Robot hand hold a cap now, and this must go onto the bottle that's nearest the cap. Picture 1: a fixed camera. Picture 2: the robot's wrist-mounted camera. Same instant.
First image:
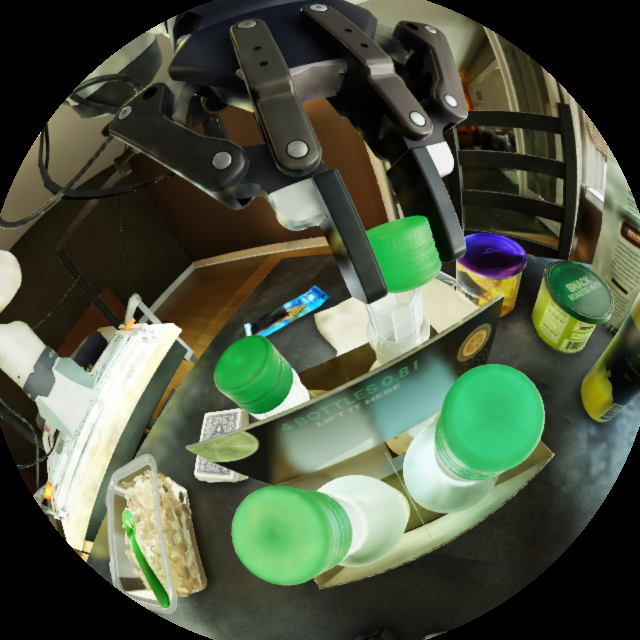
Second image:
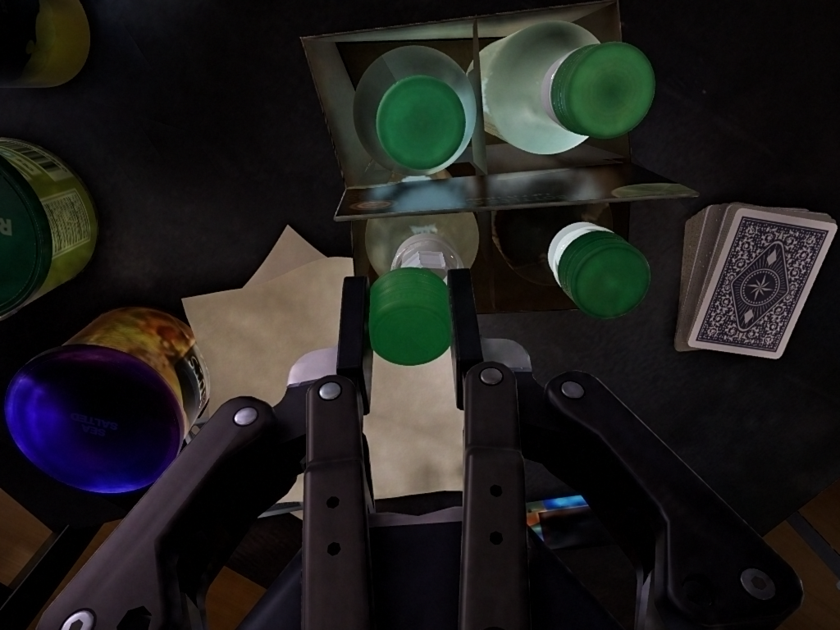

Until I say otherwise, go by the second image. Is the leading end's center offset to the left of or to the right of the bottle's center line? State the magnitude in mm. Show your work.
Leading end at (409, 298), bottle at (430, 292)
Gap along the axis ≈ 3.6 mm
Pushed straight on, it lands at (408, 294)
Its miss has a component of 21.3 px to the left
Scale that way ≈ 3.2 px/mm
Offset = 21.3 / 3.2 = 6.7 mm
Answer: Left, 6.7 mm
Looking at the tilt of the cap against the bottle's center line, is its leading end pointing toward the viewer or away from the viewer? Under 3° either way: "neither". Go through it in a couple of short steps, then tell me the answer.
If it were straight, the cap would be seen about 20° from end-on
It's seen about 37° from end-on
Its tail end leans 37 - 20 = 17° away from the viewer, so its leading end points toward the viewer
Answer: Toward
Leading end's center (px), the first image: (406, 277)
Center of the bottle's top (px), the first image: (391, 293)
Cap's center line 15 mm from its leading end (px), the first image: (391, 234)
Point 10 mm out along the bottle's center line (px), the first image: (385, 269)
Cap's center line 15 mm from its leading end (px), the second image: (410, 329)
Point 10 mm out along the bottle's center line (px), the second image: (432, 304)
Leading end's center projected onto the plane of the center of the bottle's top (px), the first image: (407, 285)
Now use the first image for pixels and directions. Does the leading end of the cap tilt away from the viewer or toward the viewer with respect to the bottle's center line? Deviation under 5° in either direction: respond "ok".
Toward
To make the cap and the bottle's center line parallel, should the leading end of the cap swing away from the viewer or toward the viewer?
Away
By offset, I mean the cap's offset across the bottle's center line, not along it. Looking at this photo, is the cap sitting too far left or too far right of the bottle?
It's sitting too far right.
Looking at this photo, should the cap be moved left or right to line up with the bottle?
It should be moved left.
